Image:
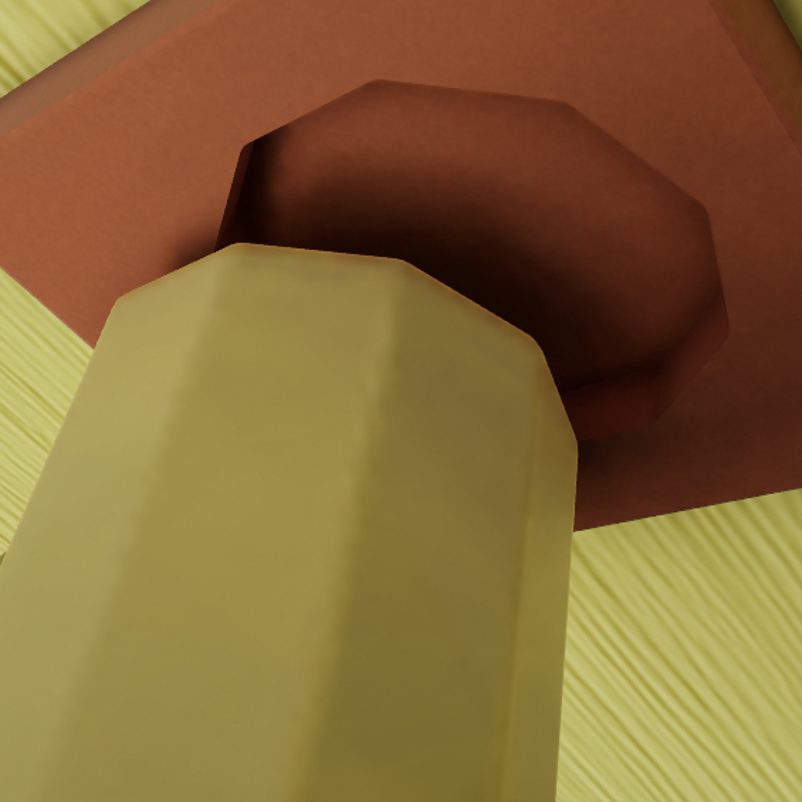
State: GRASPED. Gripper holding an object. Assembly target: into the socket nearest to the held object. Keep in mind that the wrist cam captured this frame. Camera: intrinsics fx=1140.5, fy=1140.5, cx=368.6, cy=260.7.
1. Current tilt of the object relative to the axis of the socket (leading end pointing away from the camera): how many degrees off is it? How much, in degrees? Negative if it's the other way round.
-1
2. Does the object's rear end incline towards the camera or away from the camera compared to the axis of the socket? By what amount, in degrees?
Away, 1 degree
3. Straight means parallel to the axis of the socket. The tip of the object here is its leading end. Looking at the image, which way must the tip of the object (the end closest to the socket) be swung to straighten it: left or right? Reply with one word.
right
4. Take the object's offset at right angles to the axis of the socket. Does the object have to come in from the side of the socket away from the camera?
Yes
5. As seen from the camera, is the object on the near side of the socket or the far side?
far
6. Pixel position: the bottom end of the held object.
[335, 399]
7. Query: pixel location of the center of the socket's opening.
[460, 293]
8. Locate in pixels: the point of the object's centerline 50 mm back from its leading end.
[266, 687]
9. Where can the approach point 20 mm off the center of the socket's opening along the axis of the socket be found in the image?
[436, 390]
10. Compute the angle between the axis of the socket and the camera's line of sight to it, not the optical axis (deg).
47 degrees
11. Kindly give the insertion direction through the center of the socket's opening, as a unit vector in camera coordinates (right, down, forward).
[0.23, -0.69, 0.69]
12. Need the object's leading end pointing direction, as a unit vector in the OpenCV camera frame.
[0.18, -0.72, 0.67]
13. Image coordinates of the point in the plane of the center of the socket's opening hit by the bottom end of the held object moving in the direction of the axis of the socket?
[348, 361]
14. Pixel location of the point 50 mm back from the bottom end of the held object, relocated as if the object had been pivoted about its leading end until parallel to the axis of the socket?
[245, 677]
